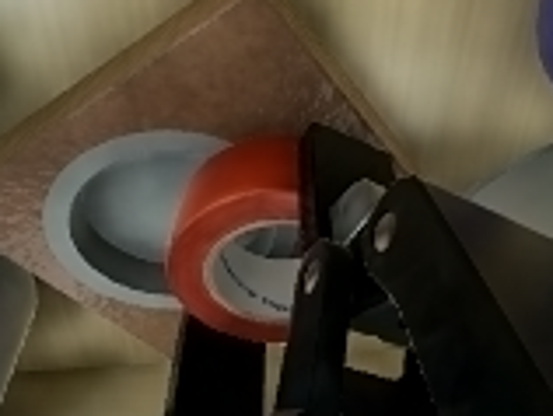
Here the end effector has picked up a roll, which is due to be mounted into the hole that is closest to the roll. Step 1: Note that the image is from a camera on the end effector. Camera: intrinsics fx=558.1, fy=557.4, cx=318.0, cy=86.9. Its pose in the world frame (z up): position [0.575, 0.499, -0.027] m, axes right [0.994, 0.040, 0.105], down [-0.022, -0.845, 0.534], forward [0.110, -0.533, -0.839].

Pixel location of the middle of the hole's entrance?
[175, 230]

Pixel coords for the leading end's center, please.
[283, 216]

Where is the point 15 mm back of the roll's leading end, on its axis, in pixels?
[282, 261]

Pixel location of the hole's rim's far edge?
[177, 295]

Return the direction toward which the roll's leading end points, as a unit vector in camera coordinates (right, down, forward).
[-0.03, -0.53, 0.85]

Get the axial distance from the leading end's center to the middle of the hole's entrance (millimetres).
4.8 mm

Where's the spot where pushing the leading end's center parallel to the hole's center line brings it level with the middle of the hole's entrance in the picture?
[282, 203]

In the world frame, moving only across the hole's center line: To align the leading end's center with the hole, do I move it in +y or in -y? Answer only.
-y

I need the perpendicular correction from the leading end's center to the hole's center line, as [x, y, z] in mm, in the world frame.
[-28.9, -8.1, 0.0]

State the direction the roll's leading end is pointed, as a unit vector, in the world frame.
[0.07, -0.01, -1.00]

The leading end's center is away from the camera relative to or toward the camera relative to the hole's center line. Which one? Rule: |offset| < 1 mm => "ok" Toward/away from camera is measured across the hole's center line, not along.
toward

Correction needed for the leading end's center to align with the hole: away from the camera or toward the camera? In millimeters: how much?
away, 10.2 mm

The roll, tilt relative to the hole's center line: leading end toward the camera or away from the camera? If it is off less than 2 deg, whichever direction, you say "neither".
neither

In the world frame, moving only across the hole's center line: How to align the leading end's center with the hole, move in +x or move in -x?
-x
